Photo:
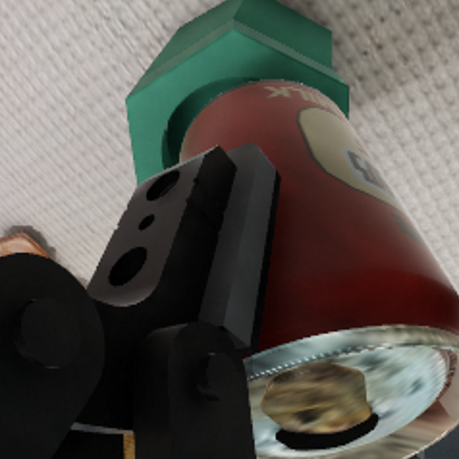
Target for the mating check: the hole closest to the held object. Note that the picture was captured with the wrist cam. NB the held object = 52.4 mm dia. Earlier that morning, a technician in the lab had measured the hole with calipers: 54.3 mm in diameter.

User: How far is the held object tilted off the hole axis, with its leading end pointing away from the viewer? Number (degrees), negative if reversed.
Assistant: -6.2
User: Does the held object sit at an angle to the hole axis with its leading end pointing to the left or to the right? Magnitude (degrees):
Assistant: Left, 0.8 deg
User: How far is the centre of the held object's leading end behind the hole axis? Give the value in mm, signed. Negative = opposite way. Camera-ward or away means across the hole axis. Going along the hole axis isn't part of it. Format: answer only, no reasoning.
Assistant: -4.9
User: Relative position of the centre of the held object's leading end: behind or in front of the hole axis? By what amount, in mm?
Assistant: In front, 4.9 mm
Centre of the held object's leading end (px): (268, 160)
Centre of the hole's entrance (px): (241, 154)
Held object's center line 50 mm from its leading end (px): (296, 277)
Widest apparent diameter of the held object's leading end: 174 px
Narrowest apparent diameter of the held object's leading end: 149 px
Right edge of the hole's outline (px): (320, 143)
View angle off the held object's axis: 30.6 deg
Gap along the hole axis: 18.9 mm
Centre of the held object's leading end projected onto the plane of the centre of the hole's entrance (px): (263, 138)
